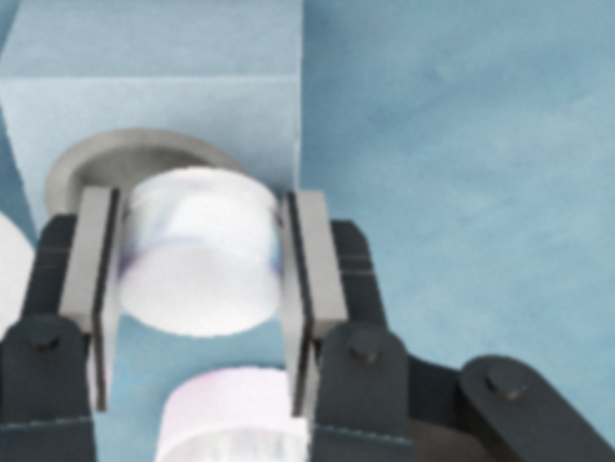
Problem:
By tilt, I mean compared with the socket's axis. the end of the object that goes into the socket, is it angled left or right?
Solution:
left

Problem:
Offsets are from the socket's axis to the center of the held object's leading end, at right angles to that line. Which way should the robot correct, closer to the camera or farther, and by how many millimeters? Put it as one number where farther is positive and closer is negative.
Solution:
+4.5 mm

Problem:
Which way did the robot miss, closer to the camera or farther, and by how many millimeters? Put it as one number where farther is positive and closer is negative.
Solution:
-4.5 mm

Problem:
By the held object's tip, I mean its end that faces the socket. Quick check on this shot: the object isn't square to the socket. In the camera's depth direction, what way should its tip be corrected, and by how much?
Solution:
Away from the camera, 4.4°

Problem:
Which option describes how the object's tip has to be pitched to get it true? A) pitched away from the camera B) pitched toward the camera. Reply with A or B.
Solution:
A

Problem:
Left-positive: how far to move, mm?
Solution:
9.5 mm

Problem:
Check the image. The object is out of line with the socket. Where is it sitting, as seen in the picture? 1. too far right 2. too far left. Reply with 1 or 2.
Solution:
1

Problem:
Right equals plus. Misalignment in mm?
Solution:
9.5 mm
